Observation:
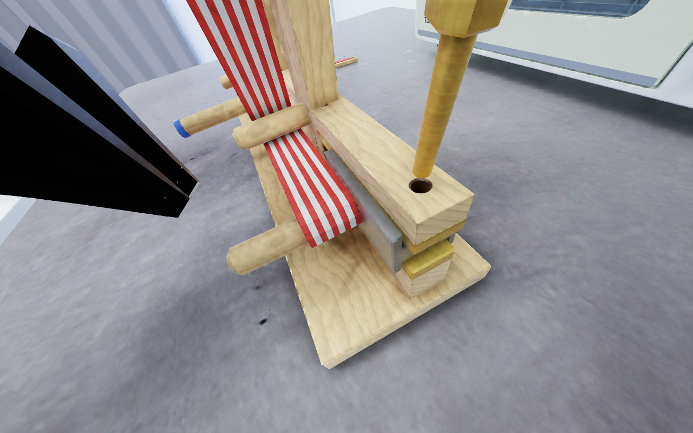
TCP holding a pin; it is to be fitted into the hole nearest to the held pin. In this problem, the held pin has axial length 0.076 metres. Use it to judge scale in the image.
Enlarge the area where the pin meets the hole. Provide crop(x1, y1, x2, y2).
crop(350, 70, 500, 220)
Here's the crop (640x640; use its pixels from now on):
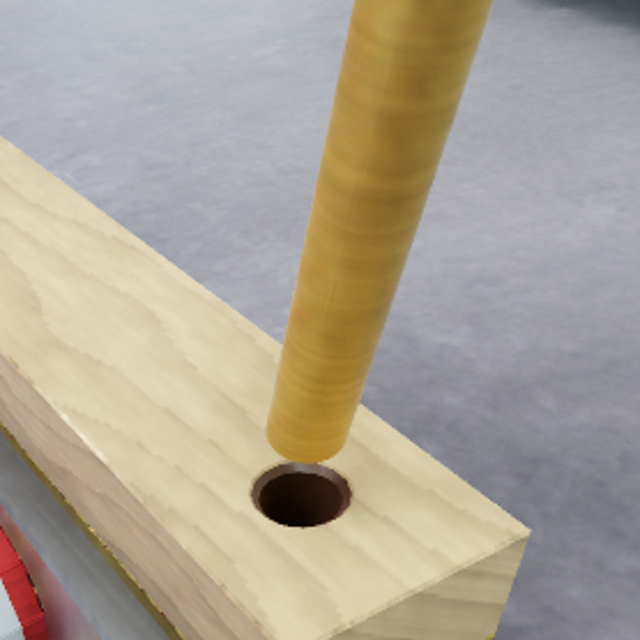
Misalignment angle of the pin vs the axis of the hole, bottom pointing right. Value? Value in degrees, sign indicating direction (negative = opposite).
-6
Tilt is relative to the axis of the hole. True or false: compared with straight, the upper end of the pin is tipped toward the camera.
True
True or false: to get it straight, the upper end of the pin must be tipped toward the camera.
False
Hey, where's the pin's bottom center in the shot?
(303, 441)
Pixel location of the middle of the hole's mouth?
(300, 492)
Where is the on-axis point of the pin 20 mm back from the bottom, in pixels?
(358, 237)
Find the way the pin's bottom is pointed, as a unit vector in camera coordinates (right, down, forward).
[0.13, 0.42, 0.90]
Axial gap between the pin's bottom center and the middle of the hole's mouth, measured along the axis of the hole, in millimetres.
5.3 mm
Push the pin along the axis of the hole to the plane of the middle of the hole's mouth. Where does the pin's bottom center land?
(298, 492)
